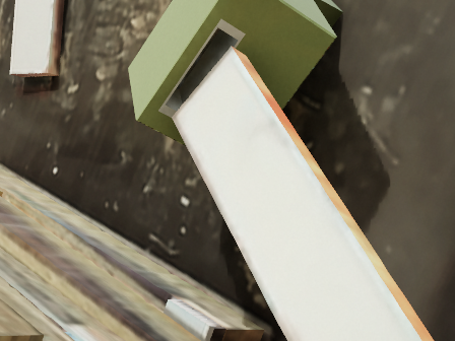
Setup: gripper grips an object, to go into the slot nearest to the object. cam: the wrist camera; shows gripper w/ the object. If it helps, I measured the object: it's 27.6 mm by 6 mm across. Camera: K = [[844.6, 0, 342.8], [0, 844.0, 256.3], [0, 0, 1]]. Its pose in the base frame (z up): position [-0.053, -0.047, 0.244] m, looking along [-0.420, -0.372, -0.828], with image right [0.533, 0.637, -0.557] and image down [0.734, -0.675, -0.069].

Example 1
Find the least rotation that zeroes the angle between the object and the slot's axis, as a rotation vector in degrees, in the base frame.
[0, -14, 1]
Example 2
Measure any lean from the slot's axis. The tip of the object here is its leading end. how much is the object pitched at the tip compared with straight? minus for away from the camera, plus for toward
+11.1°
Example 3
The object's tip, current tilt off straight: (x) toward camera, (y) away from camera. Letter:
x
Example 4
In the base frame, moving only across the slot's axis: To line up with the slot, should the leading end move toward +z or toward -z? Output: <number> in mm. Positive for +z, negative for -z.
0
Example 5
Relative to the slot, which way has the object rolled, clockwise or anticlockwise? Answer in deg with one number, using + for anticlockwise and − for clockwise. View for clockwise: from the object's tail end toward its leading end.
-5.2
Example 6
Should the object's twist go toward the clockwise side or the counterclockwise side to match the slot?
counterclockwise
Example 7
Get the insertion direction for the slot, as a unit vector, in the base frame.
[-0.89, -0.05, -0.45]
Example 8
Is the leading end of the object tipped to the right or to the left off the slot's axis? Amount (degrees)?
8.4 degrees left
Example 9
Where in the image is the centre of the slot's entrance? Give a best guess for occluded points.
(201, 73)
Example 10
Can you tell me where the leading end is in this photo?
(208, 86)
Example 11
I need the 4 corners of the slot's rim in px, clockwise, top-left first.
(217, 27), (238, 40), (185, 115), (164, 104)
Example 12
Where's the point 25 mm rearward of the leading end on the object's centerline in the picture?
(238, 137)
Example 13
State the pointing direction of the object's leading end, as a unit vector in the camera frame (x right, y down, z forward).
[-0.42, -0.68, 0.61]
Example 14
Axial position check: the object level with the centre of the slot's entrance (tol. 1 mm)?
No
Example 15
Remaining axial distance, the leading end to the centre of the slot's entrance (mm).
10 mm
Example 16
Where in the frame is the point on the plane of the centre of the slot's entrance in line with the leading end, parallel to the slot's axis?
(203, 72)
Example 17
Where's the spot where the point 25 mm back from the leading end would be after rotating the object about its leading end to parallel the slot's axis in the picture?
(221, 127)
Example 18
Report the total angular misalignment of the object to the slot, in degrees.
13.9
